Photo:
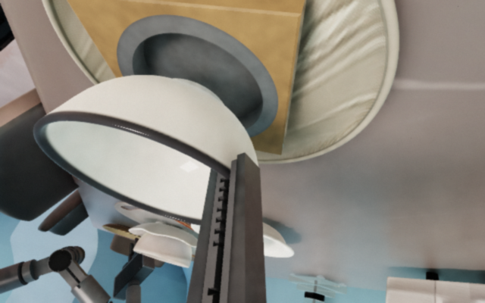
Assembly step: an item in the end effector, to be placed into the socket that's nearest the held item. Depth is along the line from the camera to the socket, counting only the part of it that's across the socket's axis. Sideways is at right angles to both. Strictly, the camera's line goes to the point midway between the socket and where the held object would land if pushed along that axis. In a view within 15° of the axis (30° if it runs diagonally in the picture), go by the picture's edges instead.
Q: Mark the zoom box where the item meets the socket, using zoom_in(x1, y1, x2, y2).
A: zoom_in(80, 0, 360, 280)
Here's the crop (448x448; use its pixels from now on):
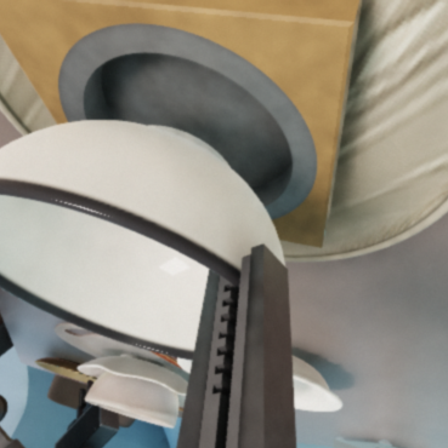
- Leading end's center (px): (179, 170)
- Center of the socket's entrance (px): (188, 149)
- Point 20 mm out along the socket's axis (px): (169, 190)
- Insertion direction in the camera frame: [0.25, -0.84, 0.48]
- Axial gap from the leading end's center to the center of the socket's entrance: 0.0014 m
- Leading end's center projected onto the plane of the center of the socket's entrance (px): (180, 167)
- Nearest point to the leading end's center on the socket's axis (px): (187, 152)
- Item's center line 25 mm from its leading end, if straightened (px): (156, 220)
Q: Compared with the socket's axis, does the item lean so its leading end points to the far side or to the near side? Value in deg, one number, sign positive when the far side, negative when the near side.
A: 1
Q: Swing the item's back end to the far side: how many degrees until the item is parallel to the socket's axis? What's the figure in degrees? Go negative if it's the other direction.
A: 1
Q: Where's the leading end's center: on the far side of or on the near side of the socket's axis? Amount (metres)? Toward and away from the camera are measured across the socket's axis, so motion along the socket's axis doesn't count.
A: 0.0130 m to the far side
